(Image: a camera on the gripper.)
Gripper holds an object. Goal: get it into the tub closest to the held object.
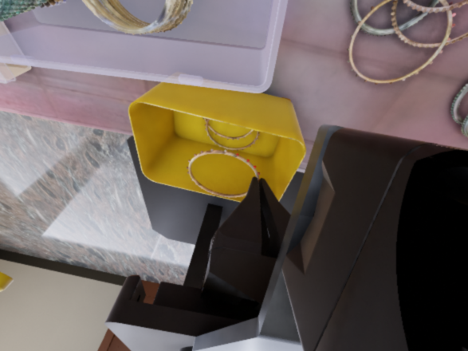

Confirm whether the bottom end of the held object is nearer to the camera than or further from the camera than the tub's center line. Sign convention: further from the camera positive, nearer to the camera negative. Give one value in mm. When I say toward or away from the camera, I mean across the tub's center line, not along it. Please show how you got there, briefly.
Leading end at x=223, y=175, tub at x=213, y=163
Gap along the axis ≈ 8.6 mm
Pushed straight in, it lands at x=225, y=167
Its miss has a component of 0.2 px further from the camera
Scale that way ≈ 0.88 px/mm
Offset = 0.2 / 0.88 = 0.2 mm
Answer: 0.2
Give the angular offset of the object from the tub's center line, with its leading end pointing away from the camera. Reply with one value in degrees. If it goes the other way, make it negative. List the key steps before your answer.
If it were straight, the object would be seen about 48° from end-on
It's seen about 53° from end-on
Its back end leans 53 - 48 = 5° further from the camera, so its leading end points nearer to the camera
Answer: -5
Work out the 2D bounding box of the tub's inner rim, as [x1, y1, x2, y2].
[127, 98, 310, 208]
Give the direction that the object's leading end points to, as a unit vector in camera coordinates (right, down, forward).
[0.17, -0.75, 0.64]
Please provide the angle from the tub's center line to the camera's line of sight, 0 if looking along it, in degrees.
45
